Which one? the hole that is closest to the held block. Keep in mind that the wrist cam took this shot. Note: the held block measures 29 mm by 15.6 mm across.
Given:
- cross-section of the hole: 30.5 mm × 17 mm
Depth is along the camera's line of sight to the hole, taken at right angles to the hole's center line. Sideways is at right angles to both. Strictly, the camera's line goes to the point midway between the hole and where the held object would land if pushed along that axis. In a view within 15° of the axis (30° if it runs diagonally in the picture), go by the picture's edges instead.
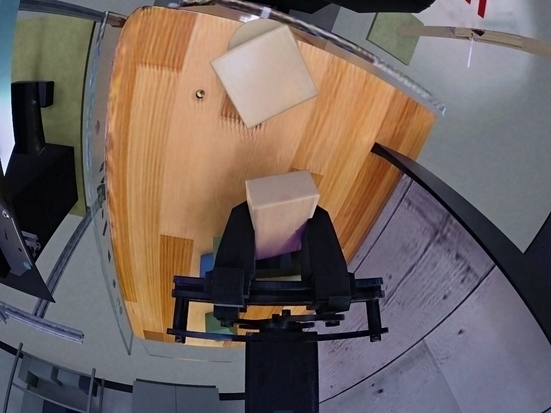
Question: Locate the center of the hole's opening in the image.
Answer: x=268, y=256
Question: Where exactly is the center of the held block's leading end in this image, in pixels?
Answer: x=275, y=244
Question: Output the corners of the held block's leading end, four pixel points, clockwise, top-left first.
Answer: x=250, y=238, x=293, y=229, x=300, y=250, x=255, y=261
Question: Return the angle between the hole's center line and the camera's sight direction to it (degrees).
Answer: 20
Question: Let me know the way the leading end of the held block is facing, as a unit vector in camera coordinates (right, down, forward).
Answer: [-0.05, 0.54, 0.84]
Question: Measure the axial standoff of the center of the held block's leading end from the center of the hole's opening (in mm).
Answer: 7.1
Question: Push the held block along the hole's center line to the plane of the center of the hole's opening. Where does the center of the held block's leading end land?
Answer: x=273, y=248
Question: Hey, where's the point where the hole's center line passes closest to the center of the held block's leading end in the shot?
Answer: x=269, y=252
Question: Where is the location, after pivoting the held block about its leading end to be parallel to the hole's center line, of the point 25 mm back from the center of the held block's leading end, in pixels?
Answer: x=283, y=228
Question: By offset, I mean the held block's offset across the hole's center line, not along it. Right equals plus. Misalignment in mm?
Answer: 1.0 mm
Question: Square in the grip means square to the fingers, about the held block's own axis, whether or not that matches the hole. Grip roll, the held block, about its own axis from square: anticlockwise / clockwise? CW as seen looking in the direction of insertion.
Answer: anticlockwise
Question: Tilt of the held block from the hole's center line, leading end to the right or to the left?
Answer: right
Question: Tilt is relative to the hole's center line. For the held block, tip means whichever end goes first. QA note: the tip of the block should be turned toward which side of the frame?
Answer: Left
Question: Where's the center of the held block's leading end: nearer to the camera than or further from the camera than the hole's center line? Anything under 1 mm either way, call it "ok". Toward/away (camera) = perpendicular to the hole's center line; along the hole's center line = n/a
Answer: further
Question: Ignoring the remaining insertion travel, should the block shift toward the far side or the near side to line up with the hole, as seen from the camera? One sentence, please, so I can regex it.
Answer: It should shift toward the near side.
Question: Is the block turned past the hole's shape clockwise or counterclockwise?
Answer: counterclockwise
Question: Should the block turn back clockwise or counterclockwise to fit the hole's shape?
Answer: clockwise
